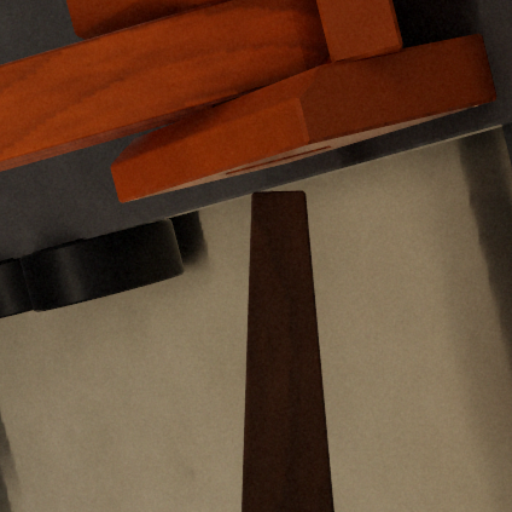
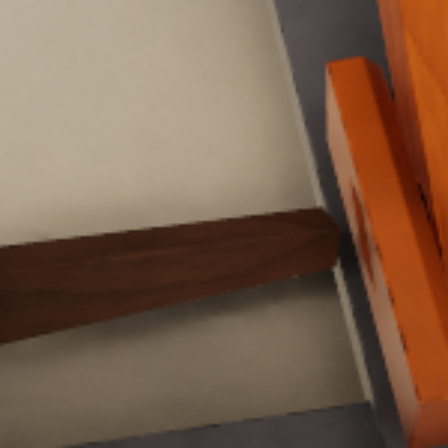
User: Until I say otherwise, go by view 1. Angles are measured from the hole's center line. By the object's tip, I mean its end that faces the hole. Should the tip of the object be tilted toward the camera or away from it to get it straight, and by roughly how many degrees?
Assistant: Toward the camera, 17°
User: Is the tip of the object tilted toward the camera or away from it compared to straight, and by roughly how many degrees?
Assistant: Away from the camera, 17°
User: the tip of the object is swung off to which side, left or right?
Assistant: right
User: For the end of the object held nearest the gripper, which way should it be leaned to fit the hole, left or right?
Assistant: right
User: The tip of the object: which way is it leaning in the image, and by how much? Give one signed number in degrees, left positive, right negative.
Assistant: -13°
